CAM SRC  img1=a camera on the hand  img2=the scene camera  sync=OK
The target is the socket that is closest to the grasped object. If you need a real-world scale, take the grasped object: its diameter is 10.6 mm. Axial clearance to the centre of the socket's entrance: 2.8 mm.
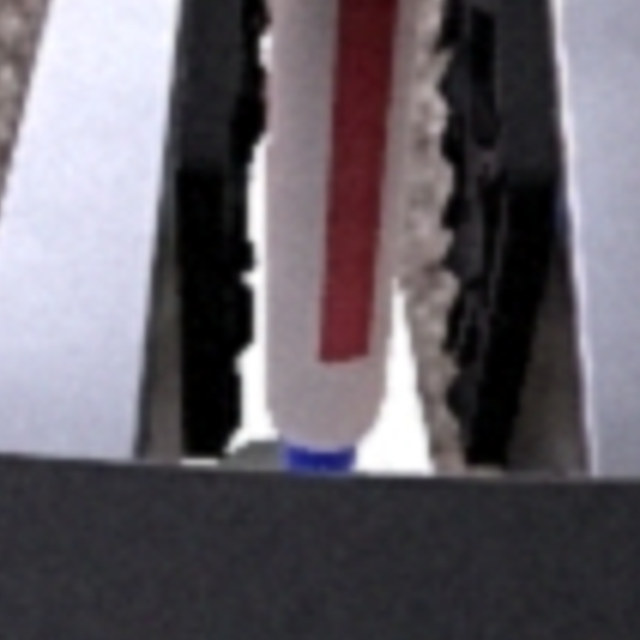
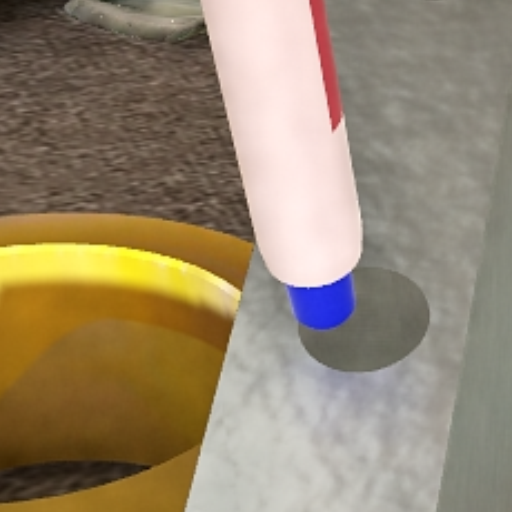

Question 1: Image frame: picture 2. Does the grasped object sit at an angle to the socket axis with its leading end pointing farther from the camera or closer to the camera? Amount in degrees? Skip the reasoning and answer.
closer, 5 degrees
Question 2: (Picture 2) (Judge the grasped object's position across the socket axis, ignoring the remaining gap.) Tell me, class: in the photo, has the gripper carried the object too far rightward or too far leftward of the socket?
It has carried it too far leftward.
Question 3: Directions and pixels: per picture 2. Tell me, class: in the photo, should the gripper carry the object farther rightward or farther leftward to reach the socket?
It should carry it farther rightward.
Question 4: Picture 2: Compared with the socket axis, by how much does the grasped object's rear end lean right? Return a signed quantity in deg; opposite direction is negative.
+2
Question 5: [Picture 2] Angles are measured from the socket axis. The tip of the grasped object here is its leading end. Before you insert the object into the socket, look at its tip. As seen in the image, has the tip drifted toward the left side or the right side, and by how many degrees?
The left side, 2 degrees
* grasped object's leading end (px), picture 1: x=320, y=463
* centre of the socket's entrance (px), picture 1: x=281, y=495
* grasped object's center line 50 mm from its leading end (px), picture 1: x=343, y=57
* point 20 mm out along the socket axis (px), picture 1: x=283, y=343
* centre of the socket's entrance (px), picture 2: x=363, y=318
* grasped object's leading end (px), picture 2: x=324, y=310
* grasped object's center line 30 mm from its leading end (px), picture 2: x=280, y=86
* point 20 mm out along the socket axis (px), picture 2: x=335, y=192
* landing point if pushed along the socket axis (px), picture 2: x=328, y=326
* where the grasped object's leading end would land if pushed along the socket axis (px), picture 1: x=319, y=482
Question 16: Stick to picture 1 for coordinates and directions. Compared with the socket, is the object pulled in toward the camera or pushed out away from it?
Pushed out
